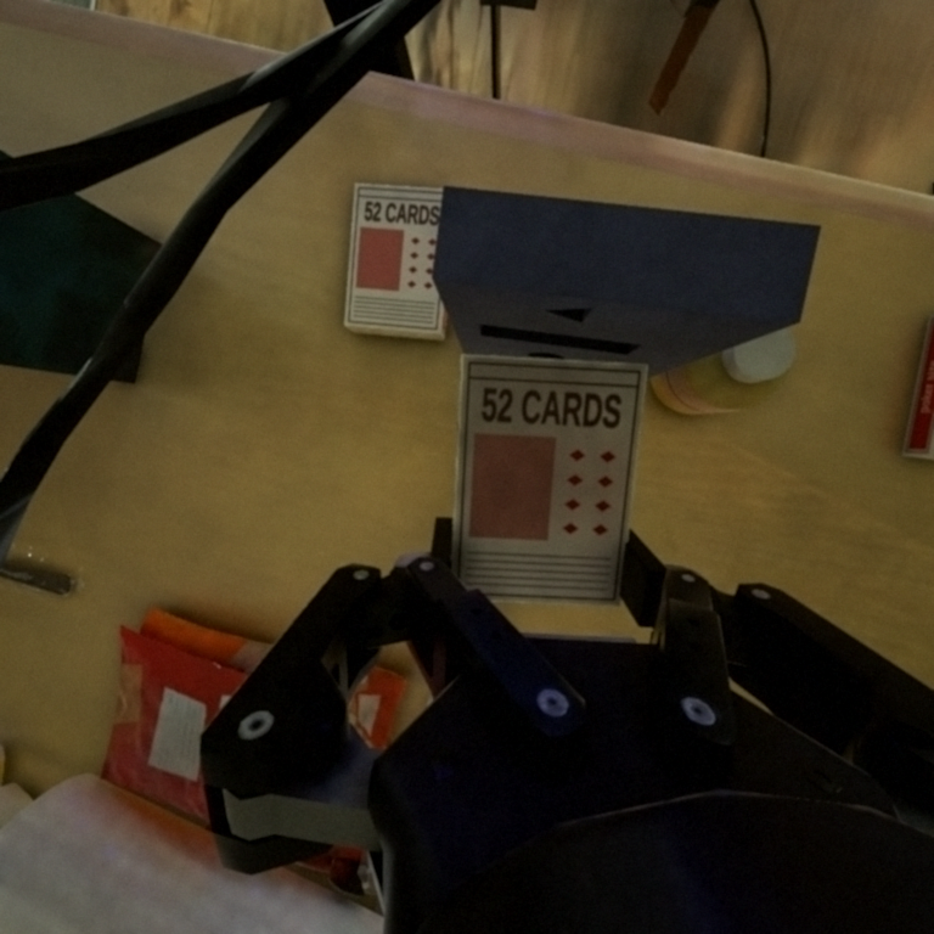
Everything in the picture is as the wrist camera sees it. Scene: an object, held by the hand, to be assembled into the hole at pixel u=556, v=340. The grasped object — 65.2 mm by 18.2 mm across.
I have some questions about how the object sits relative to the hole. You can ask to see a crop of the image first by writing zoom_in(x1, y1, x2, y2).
zoom_in(330, 180, 840, 690)
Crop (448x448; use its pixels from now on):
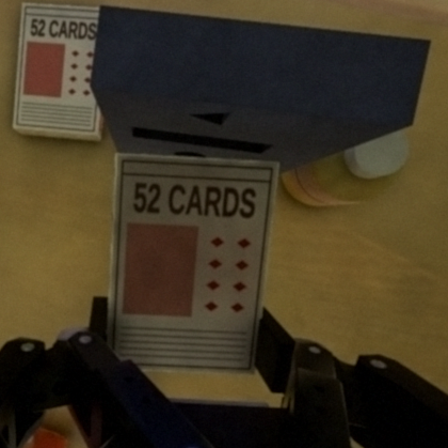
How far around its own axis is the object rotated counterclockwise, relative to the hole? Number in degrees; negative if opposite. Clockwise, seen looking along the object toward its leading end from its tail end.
-5
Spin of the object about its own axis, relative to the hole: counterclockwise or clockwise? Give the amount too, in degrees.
Clockwise, 5 deg
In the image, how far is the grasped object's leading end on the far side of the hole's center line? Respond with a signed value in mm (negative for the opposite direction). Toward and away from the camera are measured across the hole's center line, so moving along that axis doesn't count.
-28
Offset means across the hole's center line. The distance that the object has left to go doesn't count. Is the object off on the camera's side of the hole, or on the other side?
the camera's side
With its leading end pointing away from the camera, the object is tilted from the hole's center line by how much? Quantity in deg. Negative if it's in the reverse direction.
-4
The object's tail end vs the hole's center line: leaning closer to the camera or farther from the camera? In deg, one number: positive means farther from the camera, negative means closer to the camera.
+4
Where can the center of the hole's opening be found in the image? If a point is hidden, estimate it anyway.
(198, 140)
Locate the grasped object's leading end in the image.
(193, 159)
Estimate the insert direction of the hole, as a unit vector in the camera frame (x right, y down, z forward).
[0.14, -0.99, -0.09]
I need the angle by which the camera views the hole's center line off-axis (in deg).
76 deg
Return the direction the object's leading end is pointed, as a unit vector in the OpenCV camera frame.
[0.05, -0.99, -0.15]
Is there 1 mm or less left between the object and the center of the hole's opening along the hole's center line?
No
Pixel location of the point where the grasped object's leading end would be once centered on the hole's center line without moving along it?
(194, 170)
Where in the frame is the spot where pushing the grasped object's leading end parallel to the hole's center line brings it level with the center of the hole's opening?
(198, 124)
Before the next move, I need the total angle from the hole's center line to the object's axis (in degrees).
6 deg
